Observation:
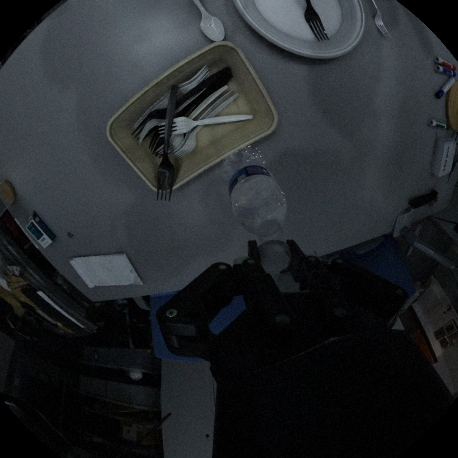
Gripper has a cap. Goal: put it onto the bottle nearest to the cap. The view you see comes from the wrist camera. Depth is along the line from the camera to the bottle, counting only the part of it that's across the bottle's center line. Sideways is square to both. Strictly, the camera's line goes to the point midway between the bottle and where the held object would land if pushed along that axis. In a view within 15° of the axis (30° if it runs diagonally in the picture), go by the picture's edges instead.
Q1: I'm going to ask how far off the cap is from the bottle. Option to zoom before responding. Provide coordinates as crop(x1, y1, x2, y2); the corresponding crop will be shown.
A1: crop(210, 200, 310, 300)
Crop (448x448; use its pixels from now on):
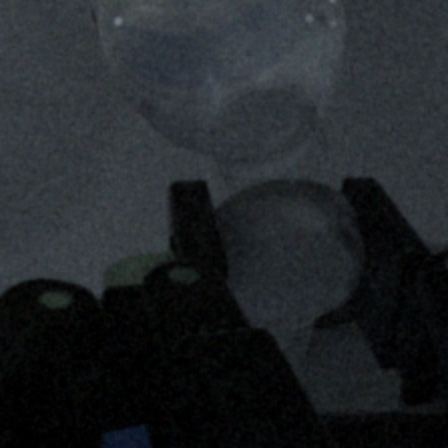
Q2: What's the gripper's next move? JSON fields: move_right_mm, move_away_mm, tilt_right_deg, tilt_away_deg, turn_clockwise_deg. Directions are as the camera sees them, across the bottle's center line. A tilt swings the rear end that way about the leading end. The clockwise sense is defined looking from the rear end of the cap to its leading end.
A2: {"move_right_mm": 4.0, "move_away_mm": 2.9, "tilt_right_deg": 7, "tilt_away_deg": -1, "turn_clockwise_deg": 0}
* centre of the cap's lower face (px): [278, 230]
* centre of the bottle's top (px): [275, 161]
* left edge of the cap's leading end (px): [203, 250]
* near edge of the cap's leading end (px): [259, 180]
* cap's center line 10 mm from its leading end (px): [286, 272]
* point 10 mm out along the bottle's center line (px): [287, 195]
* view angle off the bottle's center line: 45°
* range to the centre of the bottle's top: 18.2 cm
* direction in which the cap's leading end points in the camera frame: [0.01, -0.68, 0.73]
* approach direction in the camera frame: [-0.09, -0.64, 0.76]
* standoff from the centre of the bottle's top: 20.4 mm
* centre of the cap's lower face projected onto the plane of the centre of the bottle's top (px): [253, 159]
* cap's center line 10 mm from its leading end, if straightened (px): [292, 270]
